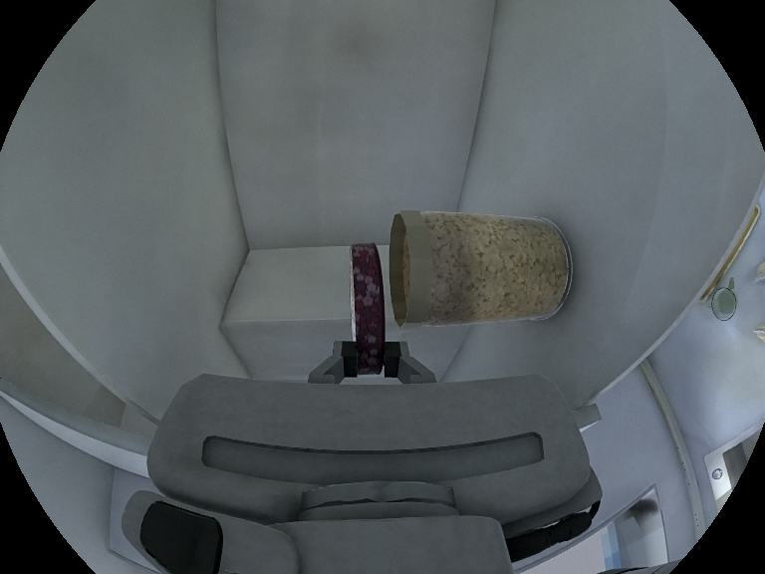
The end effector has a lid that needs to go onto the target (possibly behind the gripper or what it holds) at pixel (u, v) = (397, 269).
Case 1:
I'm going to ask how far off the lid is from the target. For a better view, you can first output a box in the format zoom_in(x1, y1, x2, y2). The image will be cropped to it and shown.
zoom_in(200, 180, 570, 550)
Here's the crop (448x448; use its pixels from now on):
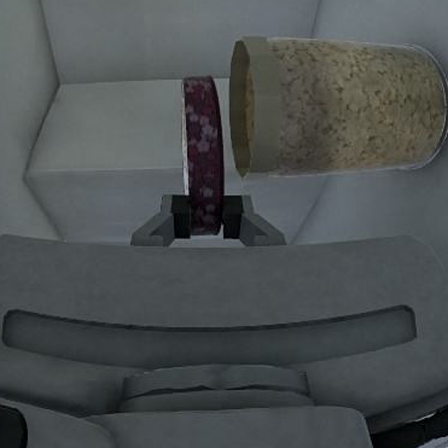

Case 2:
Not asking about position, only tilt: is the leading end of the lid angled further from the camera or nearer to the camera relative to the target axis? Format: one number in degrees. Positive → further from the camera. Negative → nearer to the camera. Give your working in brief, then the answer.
If it were straight, the lid would be seen about 84° from end-on
It's seen about 84° from end-on
Its rear end leans 84 - 84 = 0°
Answer: 0

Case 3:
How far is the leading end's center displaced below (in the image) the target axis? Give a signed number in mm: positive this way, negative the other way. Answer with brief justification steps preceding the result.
Leading end at (212, 155), target at (238, 108)
Gap along the axis ≈ 18.2 mm
Pushed straight on, it lands at (240, 154)
Its miss has a component of 45.7 px toward the bottom of the picture
Scale that way ≈ 1.53 px/mm
Offset = 45.7 / 1.53 = 29.9 mm
Answer: 29.9

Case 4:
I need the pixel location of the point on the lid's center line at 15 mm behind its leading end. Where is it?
(189, 156)

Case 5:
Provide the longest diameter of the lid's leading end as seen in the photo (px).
160 px

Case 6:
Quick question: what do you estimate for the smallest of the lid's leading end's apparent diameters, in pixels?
19 px

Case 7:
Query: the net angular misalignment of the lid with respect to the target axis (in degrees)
1°
